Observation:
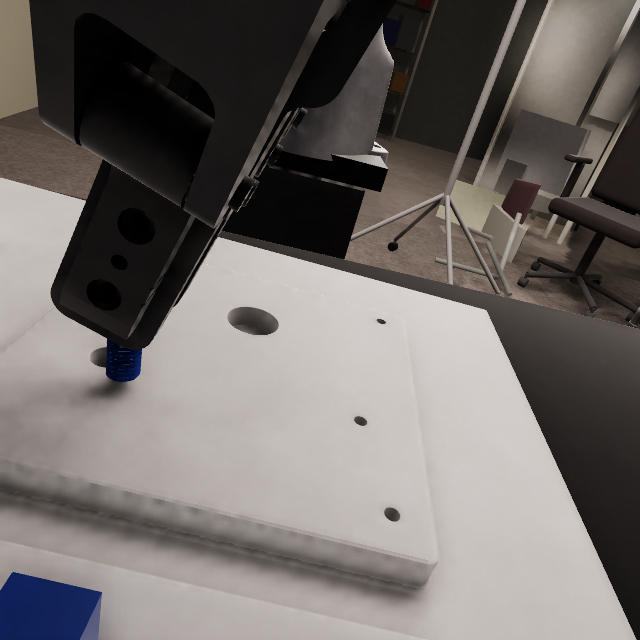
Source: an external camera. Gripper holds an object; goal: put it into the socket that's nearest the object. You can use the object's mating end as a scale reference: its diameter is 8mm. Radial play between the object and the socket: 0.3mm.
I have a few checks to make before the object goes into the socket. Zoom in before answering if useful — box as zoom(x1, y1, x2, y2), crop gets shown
zoom(70, 330, 190, 450)
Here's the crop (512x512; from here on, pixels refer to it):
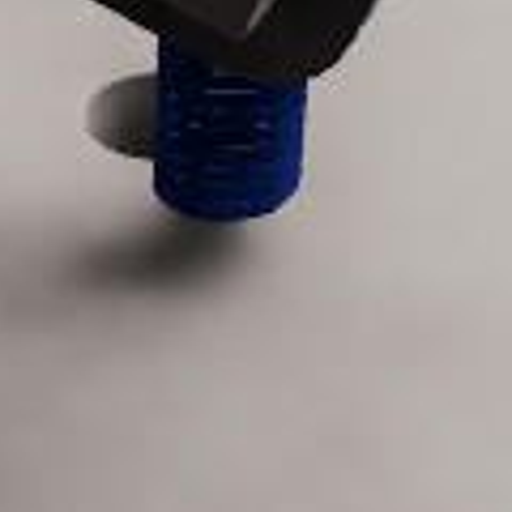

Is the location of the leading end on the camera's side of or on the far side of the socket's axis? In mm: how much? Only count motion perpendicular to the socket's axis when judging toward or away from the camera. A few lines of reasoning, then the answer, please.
Leading end at [227, 184], socket at [162, 114]
Gap along the axis ≈ 3.3 mm
Pushed straight in, it lands at [223, 228]
Its miss has a component of 112.1 px towards the camera
Scale that way ≈ 10.2 px/mm
Offset = 112.1 / 10.2 = 11.0 mm
=> 11.0 mm to the camera's side
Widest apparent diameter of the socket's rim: 155 px
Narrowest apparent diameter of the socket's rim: 86 px
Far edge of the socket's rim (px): [166, 72]
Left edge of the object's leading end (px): [151, 183]
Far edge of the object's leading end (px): [229, 141]
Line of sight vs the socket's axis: 54°
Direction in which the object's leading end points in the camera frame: [-0.23, 0.84, 0.49]
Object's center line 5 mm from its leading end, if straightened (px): [233, 114]
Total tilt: 2°
